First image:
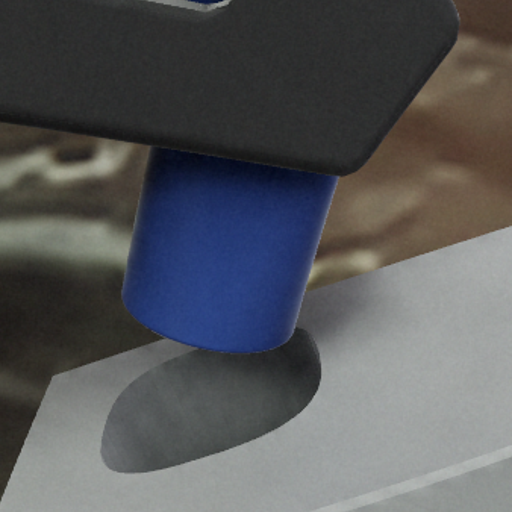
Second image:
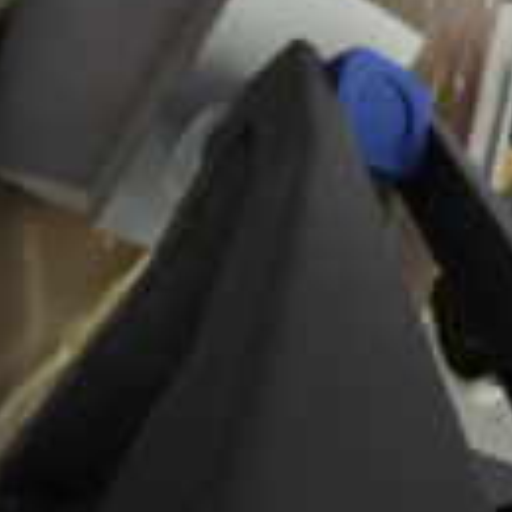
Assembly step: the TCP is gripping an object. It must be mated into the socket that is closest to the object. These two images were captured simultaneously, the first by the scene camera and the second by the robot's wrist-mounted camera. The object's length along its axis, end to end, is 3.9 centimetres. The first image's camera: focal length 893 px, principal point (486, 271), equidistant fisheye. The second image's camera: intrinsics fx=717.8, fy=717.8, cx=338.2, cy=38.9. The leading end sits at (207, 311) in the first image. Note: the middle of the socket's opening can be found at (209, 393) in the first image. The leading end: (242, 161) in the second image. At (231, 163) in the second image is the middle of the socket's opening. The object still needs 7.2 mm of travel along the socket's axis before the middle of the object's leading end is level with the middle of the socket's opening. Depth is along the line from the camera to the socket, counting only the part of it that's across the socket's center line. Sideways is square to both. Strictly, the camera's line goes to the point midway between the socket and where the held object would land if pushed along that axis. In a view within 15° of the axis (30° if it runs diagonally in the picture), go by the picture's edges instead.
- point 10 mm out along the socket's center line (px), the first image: (167, 297)
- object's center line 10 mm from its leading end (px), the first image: (231, 205)
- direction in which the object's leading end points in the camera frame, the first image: [-0.31, 0.91, 0.29]
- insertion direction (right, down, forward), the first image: [0.24, 0.88, 0.40]
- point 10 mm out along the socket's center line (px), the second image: (244, 183)
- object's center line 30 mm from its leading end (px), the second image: (342, 125)
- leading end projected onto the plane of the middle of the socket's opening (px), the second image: (233, 148)
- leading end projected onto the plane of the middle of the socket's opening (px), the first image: (236, 378)
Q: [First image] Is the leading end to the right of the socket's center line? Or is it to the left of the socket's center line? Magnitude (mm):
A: right, 2.8 mm
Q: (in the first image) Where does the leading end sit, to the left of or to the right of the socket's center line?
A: right
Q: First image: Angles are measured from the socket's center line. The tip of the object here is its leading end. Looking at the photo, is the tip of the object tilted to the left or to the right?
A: To the left.
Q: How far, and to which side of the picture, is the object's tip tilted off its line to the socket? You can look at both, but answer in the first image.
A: 31.3° to the left
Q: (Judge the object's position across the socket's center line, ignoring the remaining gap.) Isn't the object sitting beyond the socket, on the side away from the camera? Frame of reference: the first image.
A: Yes
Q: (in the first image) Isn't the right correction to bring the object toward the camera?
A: Yes
